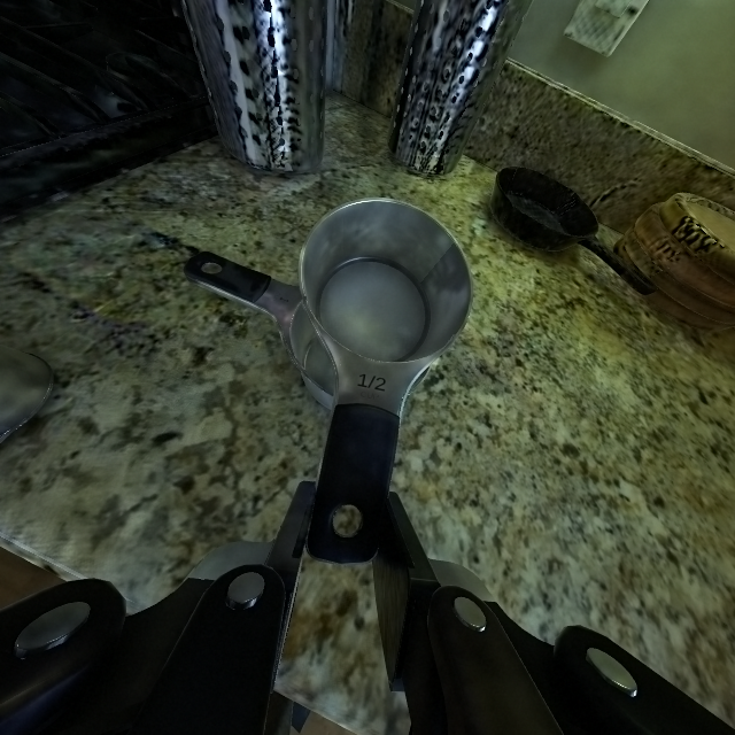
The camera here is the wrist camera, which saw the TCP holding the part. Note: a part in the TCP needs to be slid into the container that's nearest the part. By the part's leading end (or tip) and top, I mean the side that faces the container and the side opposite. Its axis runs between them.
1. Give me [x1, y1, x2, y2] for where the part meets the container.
[240, 200, 490, 450]
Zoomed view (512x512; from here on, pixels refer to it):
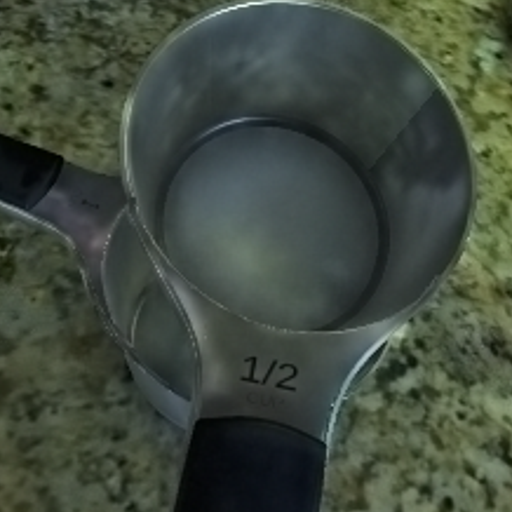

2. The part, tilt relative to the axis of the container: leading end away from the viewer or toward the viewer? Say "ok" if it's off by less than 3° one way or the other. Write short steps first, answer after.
If it were straight, the part would be seen about 41° from end-on
It's seen about 26° from end-on
Its top leans 41 - 26 = 15° toward the viewer, so its leading end points away from the viewer
Final answer: Away

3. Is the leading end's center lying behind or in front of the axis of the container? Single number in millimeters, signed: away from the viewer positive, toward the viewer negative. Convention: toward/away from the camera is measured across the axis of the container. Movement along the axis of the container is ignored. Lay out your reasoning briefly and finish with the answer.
Leading end at x=274, y=228, container at x=257, y=271
Gap along the axis ≈ 12.2 mm
Pushed straight in, it lands at x=264, y=255
Its miss has a component of 17.8 px away from the viewer
Scale that way ≈ 2.79 px/mm
Offset = 17.8 / 2.79 = 6.4 mm
Final answer: 6.4

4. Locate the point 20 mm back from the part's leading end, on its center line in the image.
x=292, y=193

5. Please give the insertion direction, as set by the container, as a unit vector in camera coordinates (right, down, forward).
[-0.21, 0.42, 0.89]

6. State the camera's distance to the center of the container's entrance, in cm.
13.0 cm

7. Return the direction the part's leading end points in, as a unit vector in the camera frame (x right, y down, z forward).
[-0.17, 0.15, 0.97]

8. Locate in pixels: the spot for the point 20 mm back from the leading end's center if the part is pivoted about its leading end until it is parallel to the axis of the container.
x=294, y=172

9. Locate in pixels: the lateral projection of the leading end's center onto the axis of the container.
x=266, y=245

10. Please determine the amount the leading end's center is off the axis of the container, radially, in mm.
6.4
